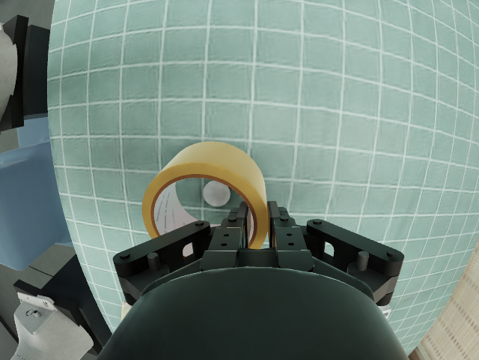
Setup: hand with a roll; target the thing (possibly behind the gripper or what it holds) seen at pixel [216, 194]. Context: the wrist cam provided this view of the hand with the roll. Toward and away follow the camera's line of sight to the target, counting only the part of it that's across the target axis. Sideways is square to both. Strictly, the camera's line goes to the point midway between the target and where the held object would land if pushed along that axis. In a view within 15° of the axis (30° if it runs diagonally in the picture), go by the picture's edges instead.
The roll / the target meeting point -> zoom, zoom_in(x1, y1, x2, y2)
zoom_in(120, 100, 290, 270)
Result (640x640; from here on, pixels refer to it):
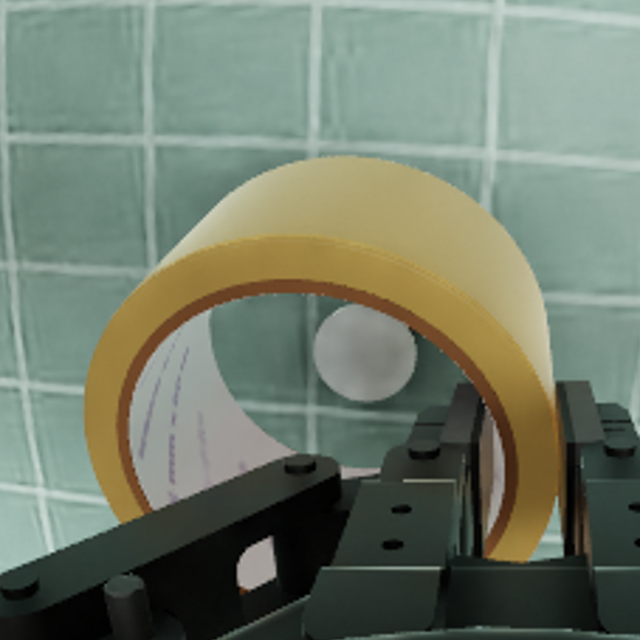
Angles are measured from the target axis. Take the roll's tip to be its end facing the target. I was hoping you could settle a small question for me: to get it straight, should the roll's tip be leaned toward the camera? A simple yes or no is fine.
No
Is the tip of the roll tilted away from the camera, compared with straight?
No
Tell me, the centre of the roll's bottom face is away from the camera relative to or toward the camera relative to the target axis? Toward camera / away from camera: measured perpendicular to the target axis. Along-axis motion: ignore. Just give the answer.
toward
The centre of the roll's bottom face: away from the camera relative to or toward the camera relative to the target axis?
toward
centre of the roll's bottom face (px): x=353, y=343
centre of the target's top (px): x=363, y=357
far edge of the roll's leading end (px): x=301, y=486
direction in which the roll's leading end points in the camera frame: [0.06, -0.40, 0.91]
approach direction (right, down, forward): [0.03, -0.29, 0.96]
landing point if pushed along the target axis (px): x=365, y=313
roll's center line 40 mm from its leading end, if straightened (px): x=327, y=410
